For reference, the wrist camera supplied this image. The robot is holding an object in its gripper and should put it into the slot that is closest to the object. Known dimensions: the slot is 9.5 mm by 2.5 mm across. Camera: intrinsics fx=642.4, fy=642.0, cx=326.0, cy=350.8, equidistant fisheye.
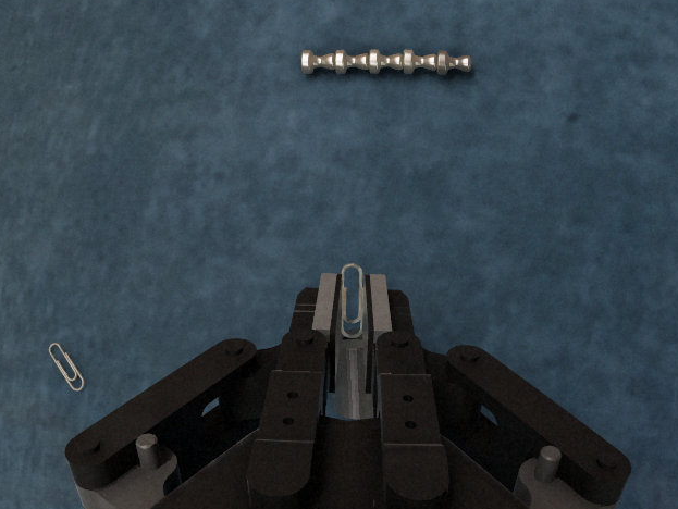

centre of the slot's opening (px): (356, 338)
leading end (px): (351, 337)
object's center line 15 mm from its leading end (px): (352, 300)
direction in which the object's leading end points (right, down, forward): [0.00, 0.83, 0.56]
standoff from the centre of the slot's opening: 1 mm
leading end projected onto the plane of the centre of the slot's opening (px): (351, 339)
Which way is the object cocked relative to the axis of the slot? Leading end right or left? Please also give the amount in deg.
4 degrees left
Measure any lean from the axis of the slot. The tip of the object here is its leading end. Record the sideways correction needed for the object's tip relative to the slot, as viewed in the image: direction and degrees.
Right, 4°
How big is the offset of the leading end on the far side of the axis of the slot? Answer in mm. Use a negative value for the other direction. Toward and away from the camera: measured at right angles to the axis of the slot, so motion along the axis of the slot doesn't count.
-1
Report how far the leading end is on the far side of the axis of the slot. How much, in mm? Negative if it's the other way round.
-1
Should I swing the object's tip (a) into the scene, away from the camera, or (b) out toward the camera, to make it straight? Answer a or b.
b
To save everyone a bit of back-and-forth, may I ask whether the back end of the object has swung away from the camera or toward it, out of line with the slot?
Toward
